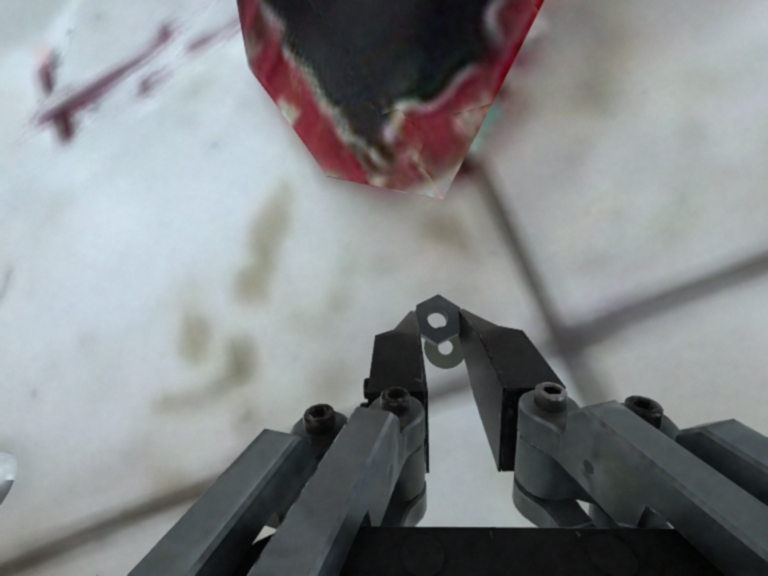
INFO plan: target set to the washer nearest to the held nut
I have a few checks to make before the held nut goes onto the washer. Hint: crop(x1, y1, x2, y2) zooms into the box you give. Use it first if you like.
crop(360, 250, 530, 420)
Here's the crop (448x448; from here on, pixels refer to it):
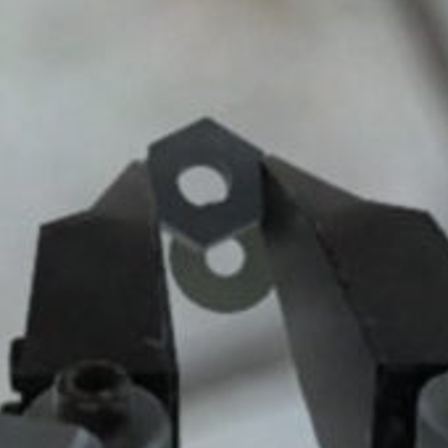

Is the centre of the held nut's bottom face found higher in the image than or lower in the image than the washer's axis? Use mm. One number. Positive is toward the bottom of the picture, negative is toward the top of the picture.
-9

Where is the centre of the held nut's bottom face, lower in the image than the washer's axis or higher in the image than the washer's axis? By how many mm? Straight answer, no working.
9 mm higher

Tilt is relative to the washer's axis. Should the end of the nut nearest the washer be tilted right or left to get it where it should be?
right

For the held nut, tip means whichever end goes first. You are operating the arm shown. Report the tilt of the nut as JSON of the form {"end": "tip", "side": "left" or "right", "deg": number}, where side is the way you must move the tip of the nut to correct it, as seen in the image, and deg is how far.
{"end": "tip", "side": "right", "deg": 8}

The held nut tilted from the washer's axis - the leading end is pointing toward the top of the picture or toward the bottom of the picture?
Down

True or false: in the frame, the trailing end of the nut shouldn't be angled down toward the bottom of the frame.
False
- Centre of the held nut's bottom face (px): [200, 192]
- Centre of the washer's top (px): [224, 256]
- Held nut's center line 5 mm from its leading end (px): [203, 183]
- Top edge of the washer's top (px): [223, 200]
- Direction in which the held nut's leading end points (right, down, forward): [0.06, 0.30, 0.95]
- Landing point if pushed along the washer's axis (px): [204, 195]
